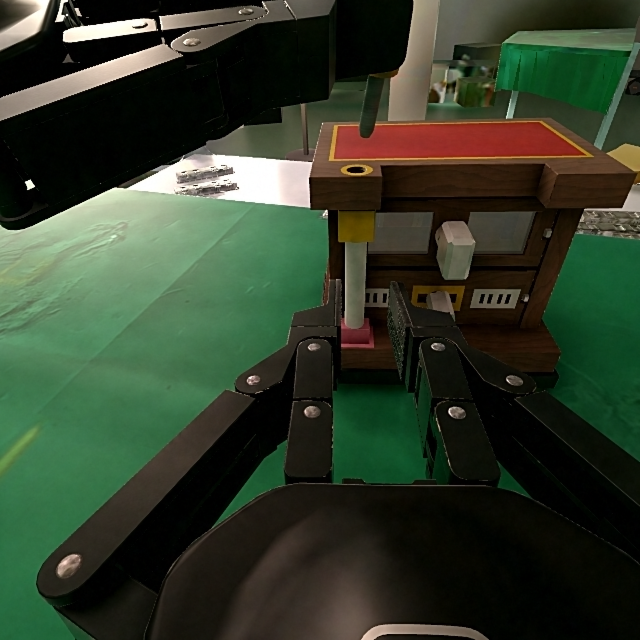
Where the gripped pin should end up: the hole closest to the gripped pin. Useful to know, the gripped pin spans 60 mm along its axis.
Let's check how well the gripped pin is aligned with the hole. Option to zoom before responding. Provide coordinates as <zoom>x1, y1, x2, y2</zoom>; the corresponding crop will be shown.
<zoom>280, 60, 440, 220</zoom>
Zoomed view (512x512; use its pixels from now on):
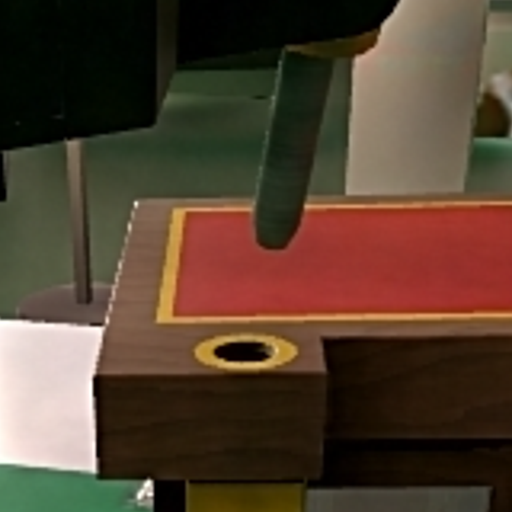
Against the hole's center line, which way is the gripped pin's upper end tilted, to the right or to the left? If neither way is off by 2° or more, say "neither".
Right
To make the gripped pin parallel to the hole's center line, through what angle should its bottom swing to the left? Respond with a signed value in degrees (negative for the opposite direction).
-9
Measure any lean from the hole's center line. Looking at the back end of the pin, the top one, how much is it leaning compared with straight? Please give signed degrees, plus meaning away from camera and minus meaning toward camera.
-14°
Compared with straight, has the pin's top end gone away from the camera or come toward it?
Toward
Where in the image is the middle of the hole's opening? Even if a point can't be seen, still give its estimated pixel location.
[245, 351]
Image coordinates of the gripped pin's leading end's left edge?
[251, 240]
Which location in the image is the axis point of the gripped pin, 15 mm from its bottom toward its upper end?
[296, 116]
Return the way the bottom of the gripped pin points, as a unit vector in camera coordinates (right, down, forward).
[-0.10, 0.60, 0.80]
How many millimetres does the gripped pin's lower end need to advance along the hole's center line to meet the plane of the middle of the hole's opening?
12.5 mm
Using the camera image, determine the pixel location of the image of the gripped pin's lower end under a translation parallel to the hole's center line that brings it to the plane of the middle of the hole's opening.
[268, 346]
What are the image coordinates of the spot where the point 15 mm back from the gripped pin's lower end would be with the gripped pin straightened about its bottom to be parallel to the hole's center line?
[276, 105]
